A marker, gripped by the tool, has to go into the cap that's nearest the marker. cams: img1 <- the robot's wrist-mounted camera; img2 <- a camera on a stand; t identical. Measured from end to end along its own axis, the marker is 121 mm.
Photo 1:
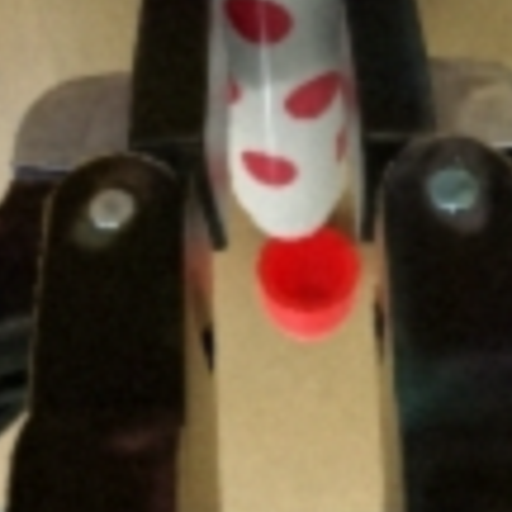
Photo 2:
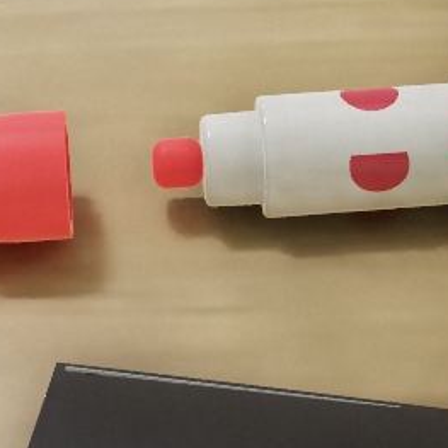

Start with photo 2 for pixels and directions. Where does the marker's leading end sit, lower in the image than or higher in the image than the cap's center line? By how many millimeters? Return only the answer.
higher, 0.4 mm

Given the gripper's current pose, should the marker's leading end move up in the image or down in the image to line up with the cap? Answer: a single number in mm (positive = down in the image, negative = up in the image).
+0.4

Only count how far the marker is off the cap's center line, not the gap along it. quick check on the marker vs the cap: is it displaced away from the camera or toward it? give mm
away from the camera, 3.0 mm

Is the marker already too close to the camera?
No

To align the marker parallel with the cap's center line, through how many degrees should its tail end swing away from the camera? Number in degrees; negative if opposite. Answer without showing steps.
0

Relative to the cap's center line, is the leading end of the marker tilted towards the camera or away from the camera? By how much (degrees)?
0 deg

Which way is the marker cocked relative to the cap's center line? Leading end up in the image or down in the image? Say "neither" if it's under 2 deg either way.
neither
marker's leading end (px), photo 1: (291, 226)
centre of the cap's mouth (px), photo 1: (308, 267)
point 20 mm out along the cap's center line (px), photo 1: (306, 209)
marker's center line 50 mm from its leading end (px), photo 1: (281, 29)
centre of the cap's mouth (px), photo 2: (68, 173)
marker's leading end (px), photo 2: (152, 164)
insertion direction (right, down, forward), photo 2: [-0.99, 0.06, -0.10]
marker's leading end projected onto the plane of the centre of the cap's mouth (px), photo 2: (69, 170)
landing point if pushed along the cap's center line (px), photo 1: (293, 258)

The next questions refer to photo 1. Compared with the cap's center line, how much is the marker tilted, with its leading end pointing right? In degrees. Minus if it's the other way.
0

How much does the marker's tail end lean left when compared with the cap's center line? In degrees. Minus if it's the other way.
0
